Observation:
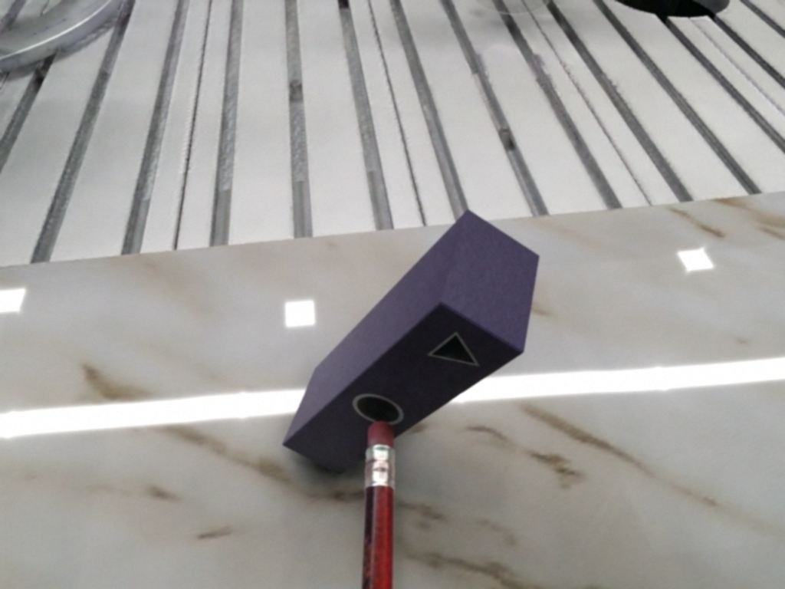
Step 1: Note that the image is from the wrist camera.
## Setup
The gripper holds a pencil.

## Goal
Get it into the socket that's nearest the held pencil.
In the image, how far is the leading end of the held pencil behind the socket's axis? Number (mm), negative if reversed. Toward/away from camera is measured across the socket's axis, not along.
1.7
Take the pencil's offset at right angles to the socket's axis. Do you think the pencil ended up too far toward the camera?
No
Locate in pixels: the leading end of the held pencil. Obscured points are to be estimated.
[381, 426]
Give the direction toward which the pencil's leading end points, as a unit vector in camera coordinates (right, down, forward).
[0.01, -0.74, 0.67]
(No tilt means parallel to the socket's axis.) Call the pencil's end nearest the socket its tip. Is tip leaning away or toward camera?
away
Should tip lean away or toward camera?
toward
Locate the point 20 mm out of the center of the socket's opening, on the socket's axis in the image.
[356, 472]
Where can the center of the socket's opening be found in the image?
[377, 409]
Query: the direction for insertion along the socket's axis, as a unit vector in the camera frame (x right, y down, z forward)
[0.26, -0.71, 0.65]
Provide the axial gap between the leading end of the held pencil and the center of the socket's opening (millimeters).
3.8 mm
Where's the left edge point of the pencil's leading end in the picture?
[368, 425]
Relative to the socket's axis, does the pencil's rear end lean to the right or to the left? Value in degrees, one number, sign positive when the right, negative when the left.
14
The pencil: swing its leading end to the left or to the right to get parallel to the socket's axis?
right
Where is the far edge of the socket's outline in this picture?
[374, 420]
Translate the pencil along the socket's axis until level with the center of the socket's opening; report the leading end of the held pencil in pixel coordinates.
[384, 415]
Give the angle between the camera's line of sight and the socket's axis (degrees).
60°
